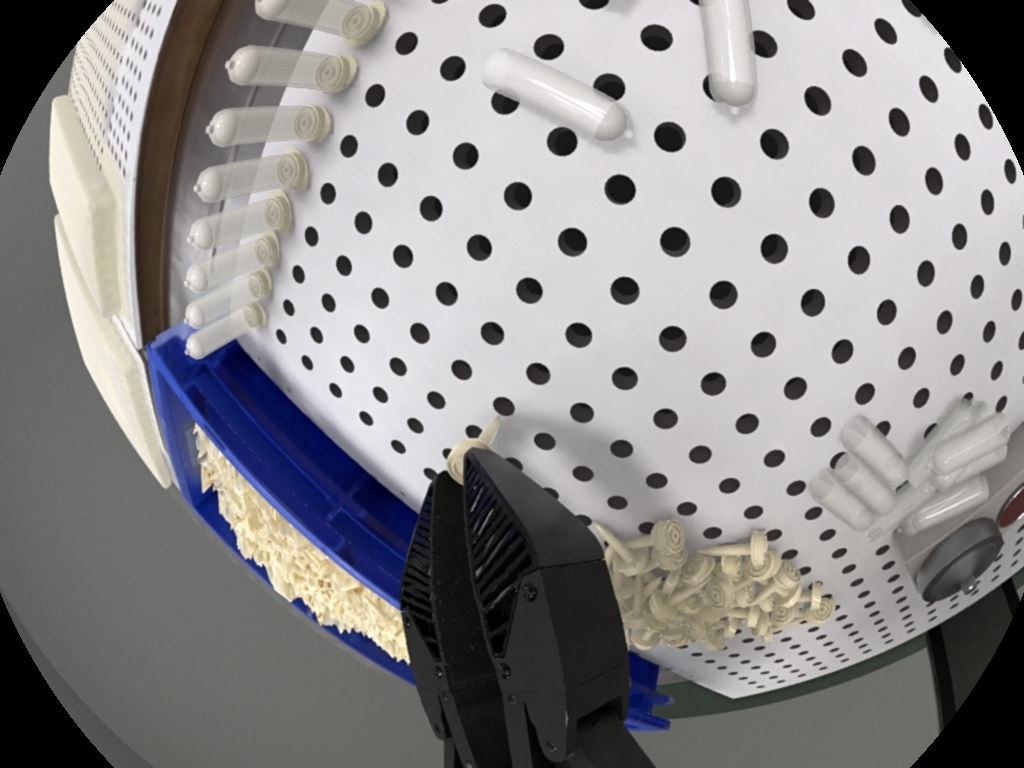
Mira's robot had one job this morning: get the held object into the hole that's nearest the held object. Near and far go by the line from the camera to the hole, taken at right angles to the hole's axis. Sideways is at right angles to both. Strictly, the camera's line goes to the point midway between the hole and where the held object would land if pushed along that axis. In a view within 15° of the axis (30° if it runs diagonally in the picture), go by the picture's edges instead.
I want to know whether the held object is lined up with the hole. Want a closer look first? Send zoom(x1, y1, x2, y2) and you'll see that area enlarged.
zoom(430, 370, 530, 470)
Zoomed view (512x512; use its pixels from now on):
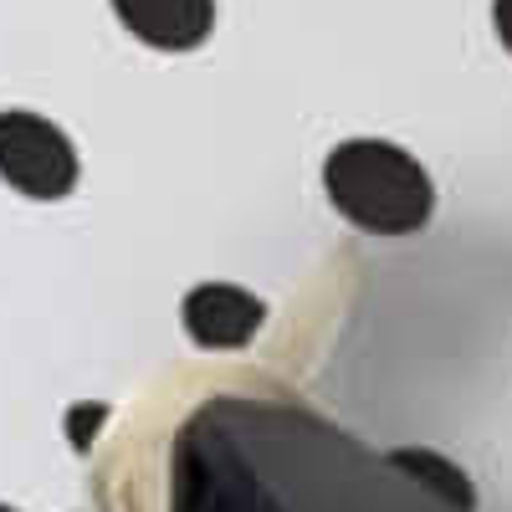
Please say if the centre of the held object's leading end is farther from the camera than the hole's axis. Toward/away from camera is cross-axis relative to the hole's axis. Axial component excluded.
yes
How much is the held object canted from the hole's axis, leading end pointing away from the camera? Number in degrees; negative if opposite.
3
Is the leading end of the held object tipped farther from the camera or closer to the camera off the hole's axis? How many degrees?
3 degrees farther
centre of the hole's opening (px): (378, 187)
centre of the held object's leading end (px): (358, 228)
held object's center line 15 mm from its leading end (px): (299, 329)
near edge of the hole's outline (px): (402, 147)
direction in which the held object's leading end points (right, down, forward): [0.29, -0.47, 0.83]
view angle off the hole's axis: 40 degrees
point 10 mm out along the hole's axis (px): (336, 253)
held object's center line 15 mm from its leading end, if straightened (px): (293, 334)
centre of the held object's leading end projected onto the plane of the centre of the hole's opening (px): (370, 210)
